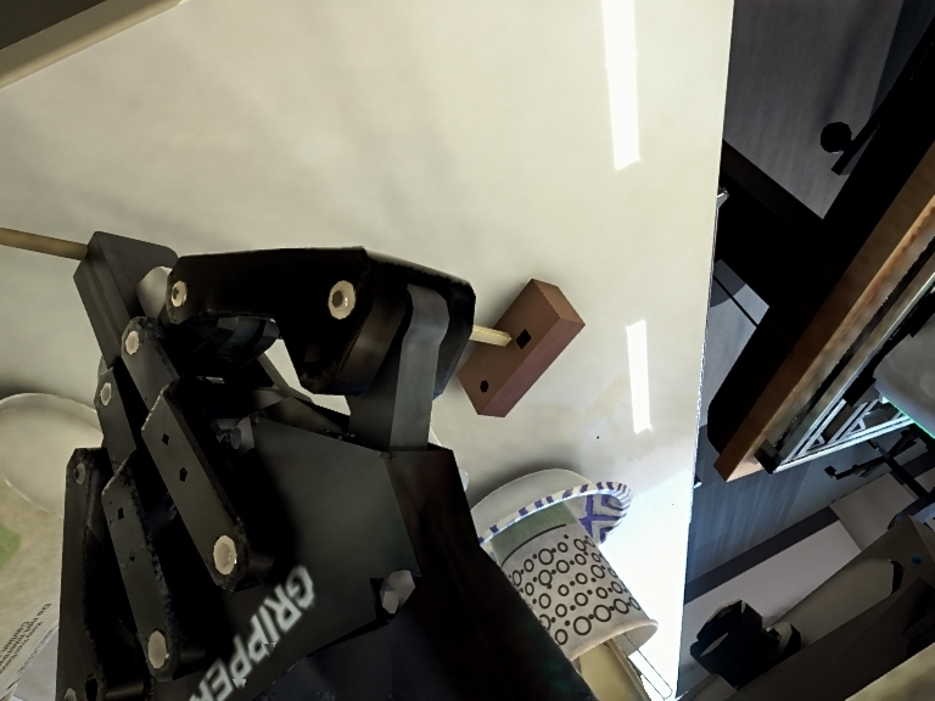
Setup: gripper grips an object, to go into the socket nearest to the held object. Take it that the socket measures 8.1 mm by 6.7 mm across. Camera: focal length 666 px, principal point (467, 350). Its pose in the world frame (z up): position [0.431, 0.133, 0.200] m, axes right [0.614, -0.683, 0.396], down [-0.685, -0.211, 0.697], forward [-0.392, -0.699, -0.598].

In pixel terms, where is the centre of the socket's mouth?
(523, 339)
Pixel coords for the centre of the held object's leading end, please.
(505, 339)
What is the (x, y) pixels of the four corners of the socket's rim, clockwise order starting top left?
(525, 328), (531, 337), (521, 350), (515, 340)
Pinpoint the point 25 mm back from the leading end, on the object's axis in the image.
(475, 333)
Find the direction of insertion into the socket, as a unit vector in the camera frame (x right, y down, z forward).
[0.74, 0.14, 0.66]
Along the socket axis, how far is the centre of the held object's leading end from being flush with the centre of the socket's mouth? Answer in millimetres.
1.8 mm
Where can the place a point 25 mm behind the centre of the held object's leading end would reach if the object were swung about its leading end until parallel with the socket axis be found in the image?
(467, 331)
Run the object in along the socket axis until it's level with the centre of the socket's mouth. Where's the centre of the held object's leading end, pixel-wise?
(508, 340)
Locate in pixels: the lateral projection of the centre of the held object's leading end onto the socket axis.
(520, 338)
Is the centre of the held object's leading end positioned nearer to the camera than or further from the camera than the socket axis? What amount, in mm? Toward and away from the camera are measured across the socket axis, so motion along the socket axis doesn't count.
9.7 mm further
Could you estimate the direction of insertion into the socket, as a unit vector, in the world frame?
[0.10, -1.00, 0.00]
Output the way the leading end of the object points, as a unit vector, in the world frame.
[-0.02, -0.99, -0.17]
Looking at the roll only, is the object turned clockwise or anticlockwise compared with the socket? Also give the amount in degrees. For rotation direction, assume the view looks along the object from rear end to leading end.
Can't tell exactly from this view: probably between 27° clockwise and 7° anticlockwise. A closer look or another angle would help.
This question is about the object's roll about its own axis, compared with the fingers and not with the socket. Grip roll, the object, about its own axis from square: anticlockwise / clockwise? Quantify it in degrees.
Hard to tell from this view: probably between 30° clockwise and 3° anticlockwise. I'd look again from closer, or from another side.
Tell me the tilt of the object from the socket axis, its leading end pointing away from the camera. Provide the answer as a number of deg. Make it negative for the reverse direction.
+12
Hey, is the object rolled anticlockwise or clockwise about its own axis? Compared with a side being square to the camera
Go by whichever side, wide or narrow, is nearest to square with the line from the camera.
Clockwise
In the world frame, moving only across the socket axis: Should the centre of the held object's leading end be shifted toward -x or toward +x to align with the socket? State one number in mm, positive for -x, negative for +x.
-7.2
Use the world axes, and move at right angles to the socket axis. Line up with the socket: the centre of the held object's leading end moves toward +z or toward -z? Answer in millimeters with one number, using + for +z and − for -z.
+6.8
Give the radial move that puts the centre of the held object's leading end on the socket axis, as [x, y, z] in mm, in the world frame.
[7.2, 0.7, 6.8]
